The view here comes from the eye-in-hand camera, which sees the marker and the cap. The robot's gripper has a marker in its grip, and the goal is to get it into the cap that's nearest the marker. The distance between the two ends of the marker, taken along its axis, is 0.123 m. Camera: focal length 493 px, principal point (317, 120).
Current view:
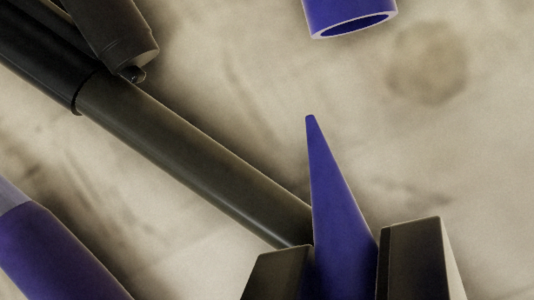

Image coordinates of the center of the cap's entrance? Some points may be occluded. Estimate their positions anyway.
(354, 25)

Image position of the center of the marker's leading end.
(309, 114)

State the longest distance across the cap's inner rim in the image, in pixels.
71 px

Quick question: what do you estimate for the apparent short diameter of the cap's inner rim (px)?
10 px

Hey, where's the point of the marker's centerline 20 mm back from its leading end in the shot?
(354, 284)

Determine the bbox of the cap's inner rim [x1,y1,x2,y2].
[320, 14, 388, 36]

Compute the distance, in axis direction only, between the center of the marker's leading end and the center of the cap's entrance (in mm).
10 mm

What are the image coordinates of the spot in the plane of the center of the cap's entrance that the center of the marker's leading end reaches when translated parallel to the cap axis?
(287, 33)

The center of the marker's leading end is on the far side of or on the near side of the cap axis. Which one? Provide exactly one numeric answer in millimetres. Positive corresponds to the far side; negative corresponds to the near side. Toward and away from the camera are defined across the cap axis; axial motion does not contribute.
-8

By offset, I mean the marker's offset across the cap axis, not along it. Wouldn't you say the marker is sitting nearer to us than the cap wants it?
Yes

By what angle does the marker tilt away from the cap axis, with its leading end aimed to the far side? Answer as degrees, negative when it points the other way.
6

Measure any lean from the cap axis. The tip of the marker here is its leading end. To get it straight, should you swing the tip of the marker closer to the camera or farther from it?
closer

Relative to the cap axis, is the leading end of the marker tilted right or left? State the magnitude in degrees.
0°
